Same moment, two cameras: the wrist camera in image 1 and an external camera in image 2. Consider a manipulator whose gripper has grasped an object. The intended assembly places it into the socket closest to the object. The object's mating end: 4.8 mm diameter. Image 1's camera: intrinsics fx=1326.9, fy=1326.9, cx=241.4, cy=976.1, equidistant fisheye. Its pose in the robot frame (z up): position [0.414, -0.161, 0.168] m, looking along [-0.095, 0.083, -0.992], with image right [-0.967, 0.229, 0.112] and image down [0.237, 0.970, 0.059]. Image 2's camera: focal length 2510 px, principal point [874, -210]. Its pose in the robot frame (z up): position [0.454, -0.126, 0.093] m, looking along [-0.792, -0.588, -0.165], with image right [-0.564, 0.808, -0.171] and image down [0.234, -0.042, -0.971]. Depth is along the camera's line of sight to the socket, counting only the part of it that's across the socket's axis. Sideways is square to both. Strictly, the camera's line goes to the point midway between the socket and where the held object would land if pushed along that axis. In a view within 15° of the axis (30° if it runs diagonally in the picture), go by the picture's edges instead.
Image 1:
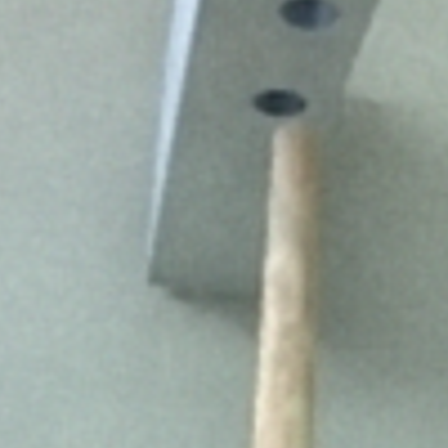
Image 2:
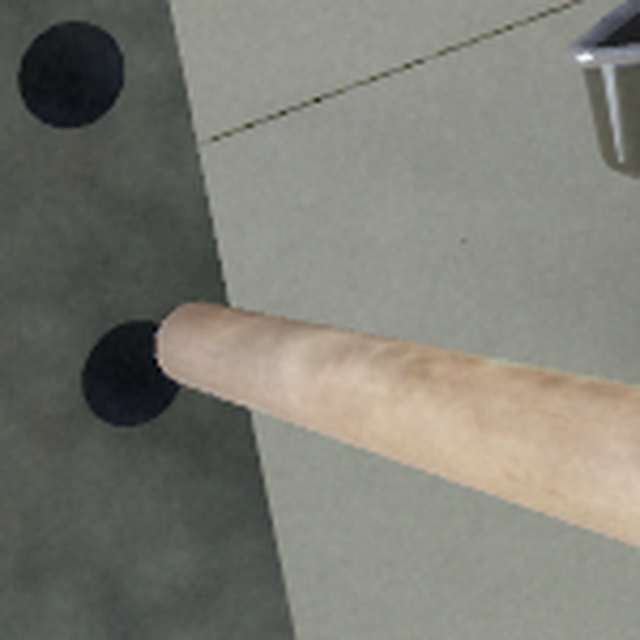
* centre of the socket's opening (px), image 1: [279, 103]
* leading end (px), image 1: [296, 134]
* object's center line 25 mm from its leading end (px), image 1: [288, 335]
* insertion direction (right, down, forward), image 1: [0.06, -1.00, -0.05]
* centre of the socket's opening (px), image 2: [133, 373]
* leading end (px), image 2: [192, 342]
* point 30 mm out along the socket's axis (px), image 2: [394, 517]
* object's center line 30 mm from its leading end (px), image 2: [459, 414]
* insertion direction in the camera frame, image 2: [-0.61, -0.03, 0.79]
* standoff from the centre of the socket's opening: 5.3 mm
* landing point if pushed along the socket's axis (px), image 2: [153, 322]
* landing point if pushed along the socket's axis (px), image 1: [298, 93]
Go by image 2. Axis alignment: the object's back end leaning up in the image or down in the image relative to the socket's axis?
up
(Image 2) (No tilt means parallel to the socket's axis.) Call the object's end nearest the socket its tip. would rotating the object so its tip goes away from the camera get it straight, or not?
no
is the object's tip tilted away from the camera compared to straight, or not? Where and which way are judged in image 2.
yes
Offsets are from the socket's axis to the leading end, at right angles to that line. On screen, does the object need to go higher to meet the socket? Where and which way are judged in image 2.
No
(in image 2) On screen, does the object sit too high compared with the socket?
Yes
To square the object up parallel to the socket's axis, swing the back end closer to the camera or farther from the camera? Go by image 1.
farther
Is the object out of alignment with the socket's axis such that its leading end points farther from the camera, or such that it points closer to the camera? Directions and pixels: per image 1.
farther
